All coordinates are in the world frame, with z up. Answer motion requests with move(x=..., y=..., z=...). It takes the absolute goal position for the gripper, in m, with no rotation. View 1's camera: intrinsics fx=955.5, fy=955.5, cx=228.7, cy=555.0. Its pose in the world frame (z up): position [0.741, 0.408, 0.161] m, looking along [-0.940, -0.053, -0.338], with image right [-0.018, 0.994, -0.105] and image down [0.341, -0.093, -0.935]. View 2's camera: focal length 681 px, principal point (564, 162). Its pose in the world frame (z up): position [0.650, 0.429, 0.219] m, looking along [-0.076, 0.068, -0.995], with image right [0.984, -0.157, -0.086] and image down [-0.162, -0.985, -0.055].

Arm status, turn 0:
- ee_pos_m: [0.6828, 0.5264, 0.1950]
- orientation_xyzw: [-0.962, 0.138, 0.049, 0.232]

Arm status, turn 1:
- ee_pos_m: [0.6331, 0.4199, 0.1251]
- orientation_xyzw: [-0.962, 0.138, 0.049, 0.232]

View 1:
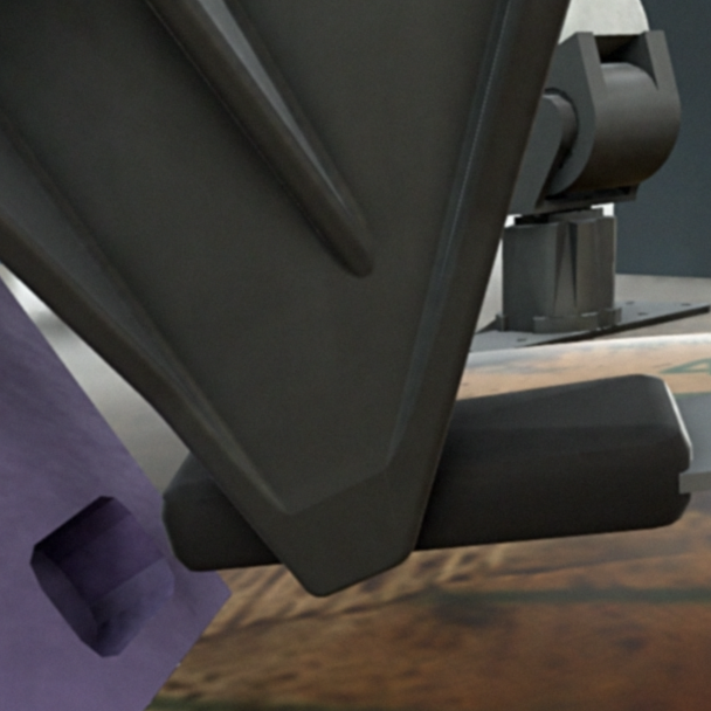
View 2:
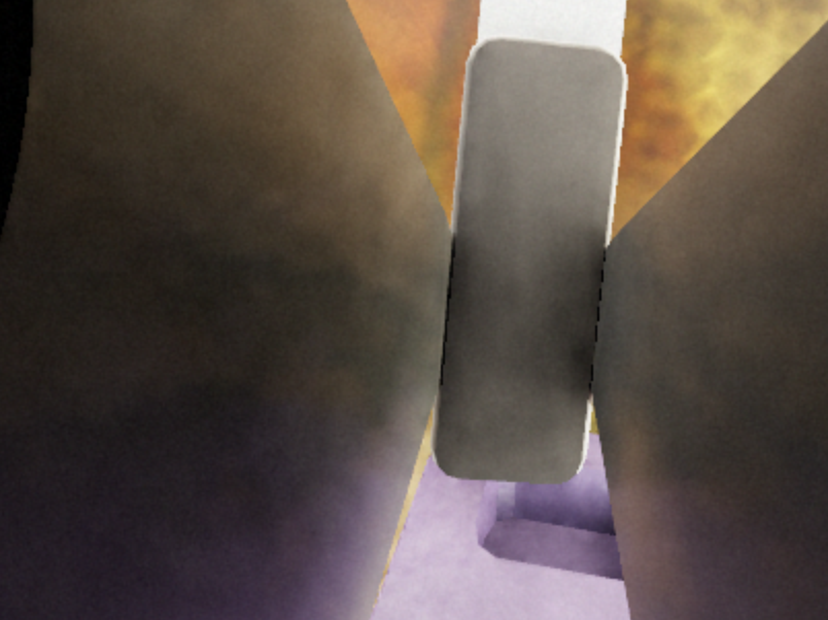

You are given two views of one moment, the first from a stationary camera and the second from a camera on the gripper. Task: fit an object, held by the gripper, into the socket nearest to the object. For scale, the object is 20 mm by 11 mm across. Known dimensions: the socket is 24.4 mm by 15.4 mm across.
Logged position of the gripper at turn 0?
[0.6828, 0.5264, 0.1950]

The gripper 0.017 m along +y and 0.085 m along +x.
move(x=0.7181, y=0.4369, z=0.1251)

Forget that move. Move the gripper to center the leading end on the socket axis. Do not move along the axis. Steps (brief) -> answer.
Now at [0.6331, 0.4199, 0.1251]
Move by [0.0087, -0.0021, -0.0011]
x: 0.6331 + 0.0087 = 0.6418
y: 0.4199 - 0.0021 = 0.4178
z: 0.1251 - 0.0011 = 0.1240
=> move(x=0.6418, y=0.4178, z=0.1240)
